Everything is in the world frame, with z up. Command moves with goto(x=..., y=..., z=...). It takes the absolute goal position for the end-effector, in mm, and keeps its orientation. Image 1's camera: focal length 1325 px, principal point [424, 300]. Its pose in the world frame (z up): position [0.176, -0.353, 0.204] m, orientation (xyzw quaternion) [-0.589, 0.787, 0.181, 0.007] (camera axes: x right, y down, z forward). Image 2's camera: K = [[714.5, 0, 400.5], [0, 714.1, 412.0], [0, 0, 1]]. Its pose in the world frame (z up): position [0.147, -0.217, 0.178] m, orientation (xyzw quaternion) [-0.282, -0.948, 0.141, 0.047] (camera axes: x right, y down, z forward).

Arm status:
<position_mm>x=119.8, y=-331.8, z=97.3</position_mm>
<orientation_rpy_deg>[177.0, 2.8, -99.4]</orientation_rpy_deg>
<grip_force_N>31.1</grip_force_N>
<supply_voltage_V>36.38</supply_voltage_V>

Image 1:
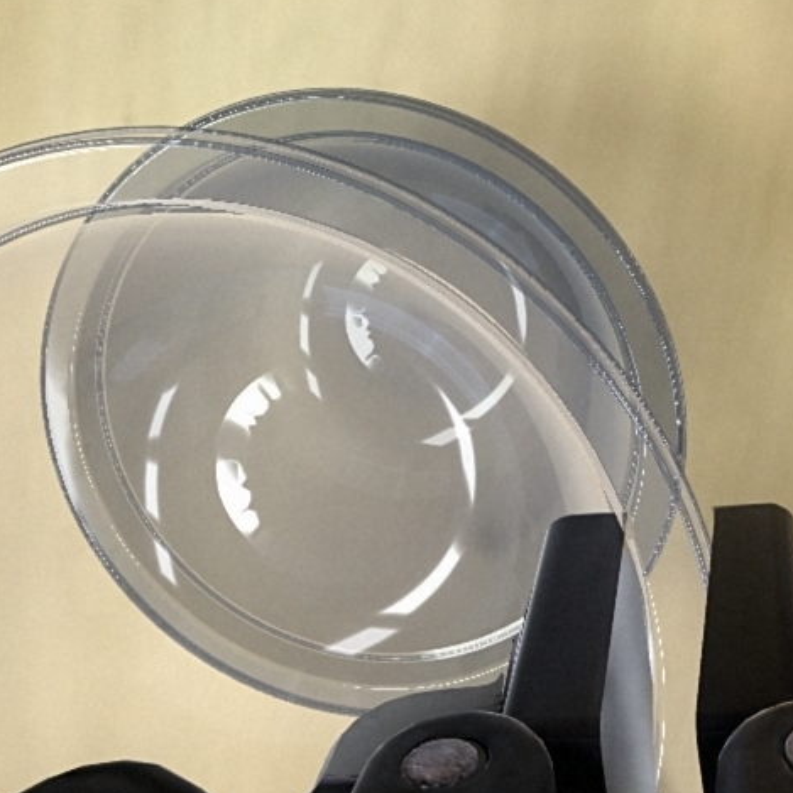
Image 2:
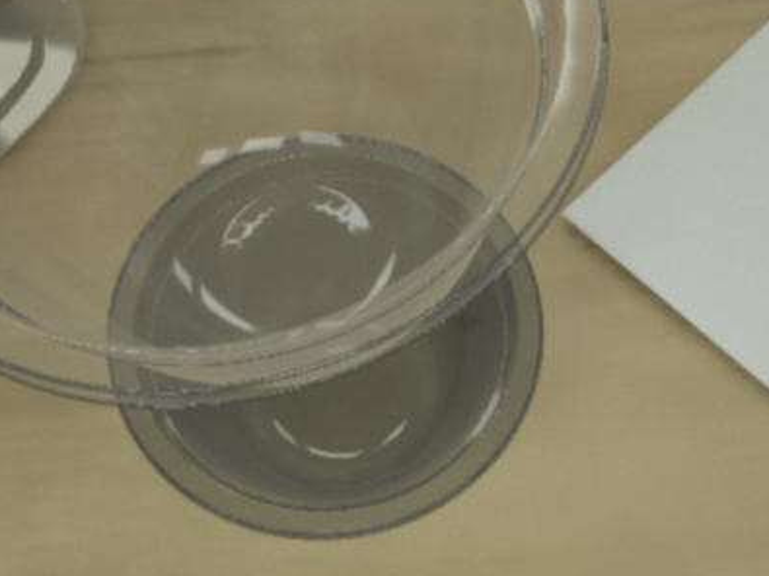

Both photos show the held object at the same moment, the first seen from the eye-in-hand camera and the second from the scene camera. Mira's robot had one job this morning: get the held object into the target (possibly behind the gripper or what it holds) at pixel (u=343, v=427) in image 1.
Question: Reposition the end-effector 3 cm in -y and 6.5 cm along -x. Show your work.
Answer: Now at x=119.8, y=-331.8, z=97.3
Move by x=-65.0, y=-30.0, z=0.0
x: 119.8 - 65.0 = 54.8
y: -331.8 - 30.0 = -361.8
z: 97.3 + 0.0 = 97.3
So: goto(x=54.8, y=-361.8, z=97.3)
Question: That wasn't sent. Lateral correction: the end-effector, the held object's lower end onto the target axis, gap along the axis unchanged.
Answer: goto(x=118.7, y=-326.8, z=97.3)
